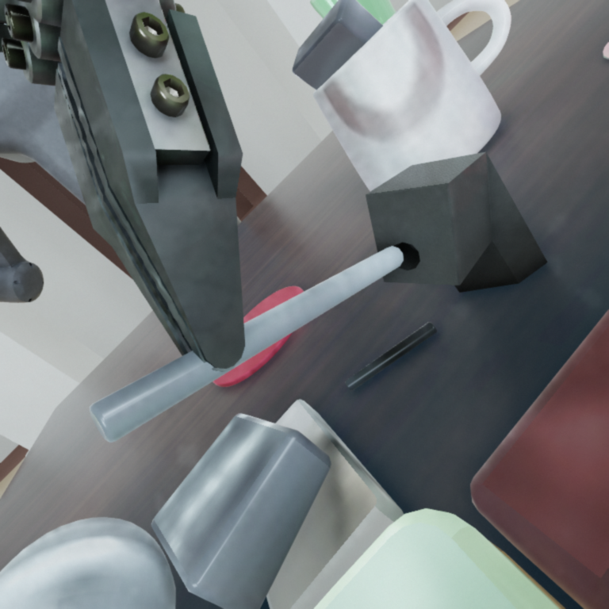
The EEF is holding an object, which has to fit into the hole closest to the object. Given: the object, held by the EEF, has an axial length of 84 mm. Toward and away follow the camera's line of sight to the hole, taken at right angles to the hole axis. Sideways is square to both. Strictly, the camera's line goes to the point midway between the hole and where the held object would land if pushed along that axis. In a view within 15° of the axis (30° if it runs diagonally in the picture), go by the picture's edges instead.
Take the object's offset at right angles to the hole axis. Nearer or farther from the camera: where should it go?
nearer

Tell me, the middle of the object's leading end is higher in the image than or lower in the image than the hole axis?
higher

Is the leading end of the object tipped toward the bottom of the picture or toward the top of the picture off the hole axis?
down

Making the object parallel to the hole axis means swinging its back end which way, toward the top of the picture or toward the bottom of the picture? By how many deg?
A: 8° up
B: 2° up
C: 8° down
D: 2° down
C
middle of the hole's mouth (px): (405, 256)
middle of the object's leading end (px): (394, 256)
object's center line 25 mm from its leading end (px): (343, 285)
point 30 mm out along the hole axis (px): (352, 308)
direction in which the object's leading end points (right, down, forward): [0.67, -0.38, 0.64]
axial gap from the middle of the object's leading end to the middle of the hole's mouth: 2 mm
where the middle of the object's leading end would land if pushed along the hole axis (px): (397, 253)
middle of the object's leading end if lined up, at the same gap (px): (402, 259)
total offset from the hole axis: 2 mm
